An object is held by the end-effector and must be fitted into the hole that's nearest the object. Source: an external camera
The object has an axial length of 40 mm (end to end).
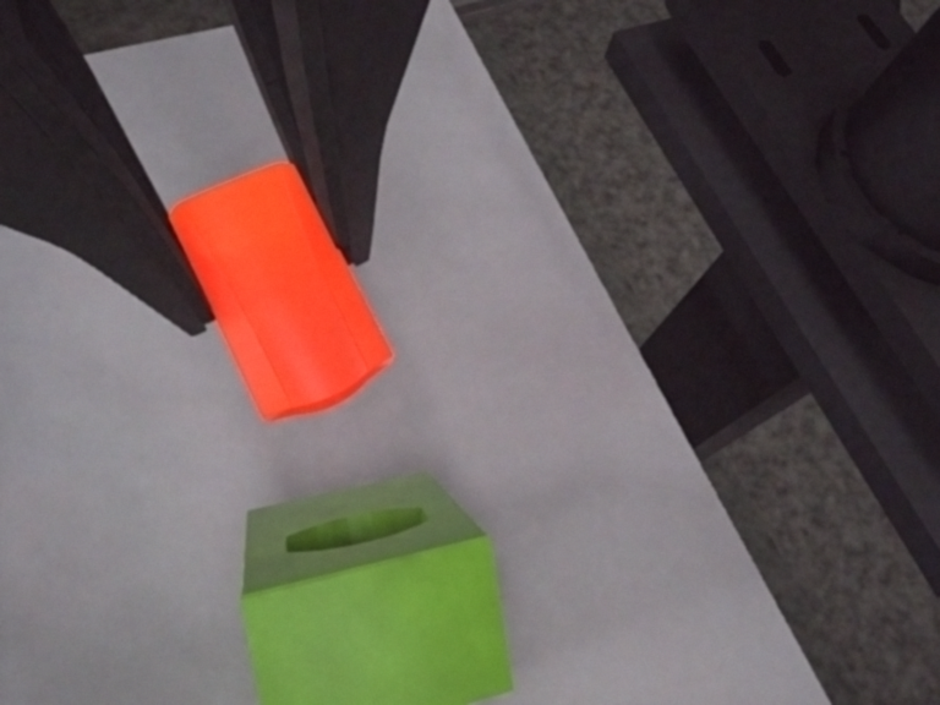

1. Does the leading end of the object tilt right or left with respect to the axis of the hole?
right
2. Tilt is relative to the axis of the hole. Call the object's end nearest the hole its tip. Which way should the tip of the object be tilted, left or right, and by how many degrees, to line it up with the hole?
Left, 16 degrees
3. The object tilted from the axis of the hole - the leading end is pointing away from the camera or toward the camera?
toward
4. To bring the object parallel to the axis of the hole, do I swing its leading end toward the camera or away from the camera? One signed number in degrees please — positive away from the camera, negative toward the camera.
15
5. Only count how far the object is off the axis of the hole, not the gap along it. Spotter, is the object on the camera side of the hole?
Yes
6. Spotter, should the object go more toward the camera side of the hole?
No
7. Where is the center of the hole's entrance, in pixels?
(357, 528)
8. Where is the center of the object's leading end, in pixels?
(335, 400)
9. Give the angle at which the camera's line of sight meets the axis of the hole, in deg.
72
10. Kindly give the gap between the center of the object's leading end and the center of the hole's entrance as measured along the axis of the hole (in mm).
25.4
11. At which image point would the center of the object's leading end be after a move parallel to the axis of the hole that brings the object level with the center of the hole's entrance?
(360, 544)
